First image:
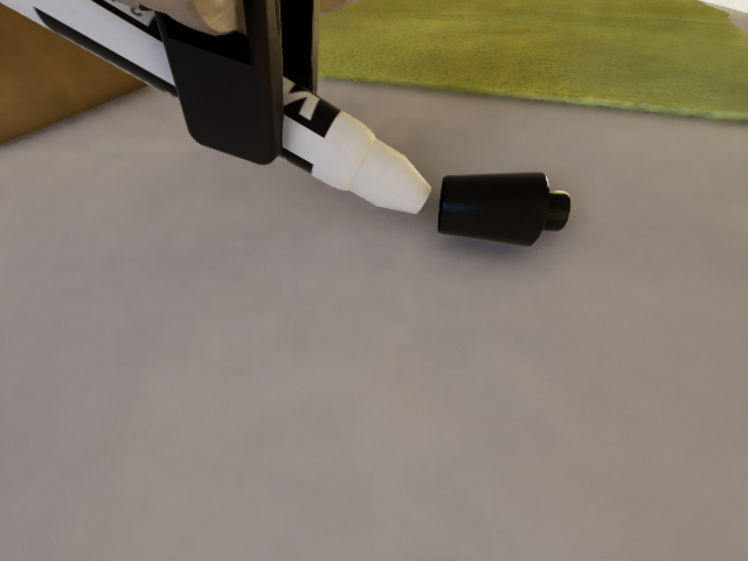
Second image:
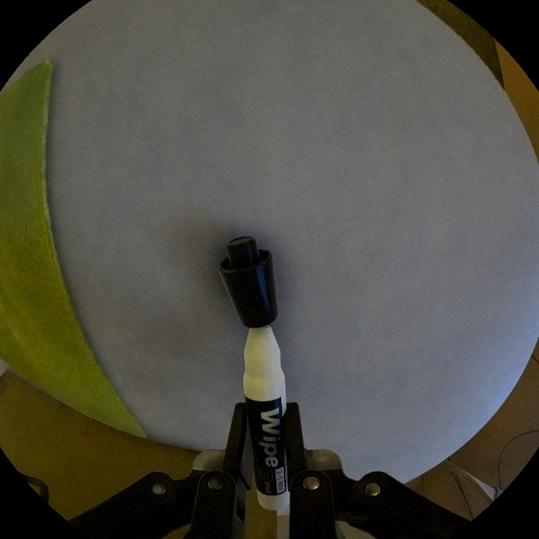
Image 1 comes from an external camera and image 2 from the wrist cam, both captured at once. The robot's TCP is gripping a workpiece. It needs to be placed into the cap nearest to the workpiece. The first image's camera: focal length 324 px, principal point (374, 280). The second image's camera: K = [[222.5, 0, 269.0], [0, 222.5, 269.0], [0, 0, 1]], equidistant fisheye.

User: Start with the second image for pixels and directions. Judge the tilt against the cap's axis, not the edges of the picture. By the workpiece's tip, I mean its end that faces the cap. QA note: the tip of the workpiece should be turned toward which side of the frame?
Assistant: Left

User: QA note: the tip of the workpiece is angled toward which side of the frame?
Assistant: Right

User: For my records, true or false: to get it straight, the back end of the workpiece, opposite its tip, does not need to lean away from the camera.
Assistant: False

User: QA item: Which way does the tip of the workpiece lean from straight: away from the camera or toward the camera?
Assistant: The tip leans 26° away from the camera.

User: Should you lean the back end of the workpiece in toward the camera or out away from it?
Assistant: away

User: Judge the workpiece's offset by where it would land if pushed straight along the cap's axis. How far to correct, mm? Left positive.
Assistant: -0.7 mm

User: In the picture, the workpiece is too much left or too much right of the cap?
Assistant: Too much left
